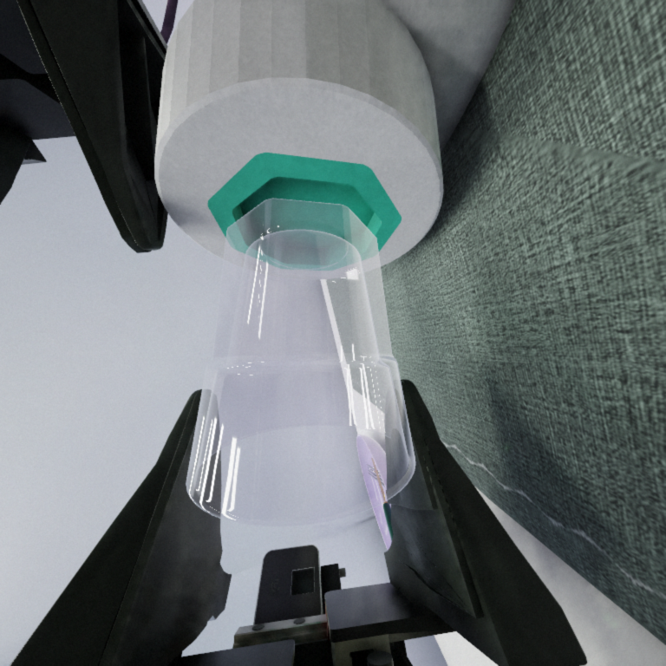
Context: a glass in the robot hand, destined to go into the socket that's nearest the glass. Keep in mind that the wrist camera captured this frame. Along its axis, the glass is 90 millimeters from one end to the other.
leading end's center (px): [305, 249]
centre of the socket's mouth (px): [309, 235]
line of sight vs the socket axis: 58°
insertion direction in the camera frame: [-0.03, -0.99, 0.13]
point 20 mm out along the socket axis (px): [310, 272]
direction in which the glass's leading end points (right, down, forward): [-0.03, -0.99, 0.14]
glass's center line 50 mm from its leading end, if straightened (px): [306, 356]
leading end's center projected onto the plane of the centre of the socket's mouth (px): [304, 225]
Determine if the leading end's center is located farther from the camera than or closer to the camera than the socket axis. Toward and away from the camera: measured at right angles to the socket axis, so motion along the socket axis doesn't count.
closer
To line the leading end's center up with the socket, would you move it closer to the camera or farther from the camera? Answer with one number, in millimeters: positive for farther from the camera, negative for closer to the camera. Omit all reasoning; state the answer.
8
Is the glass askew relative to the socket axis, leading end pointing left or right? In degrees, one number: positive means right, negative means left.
0
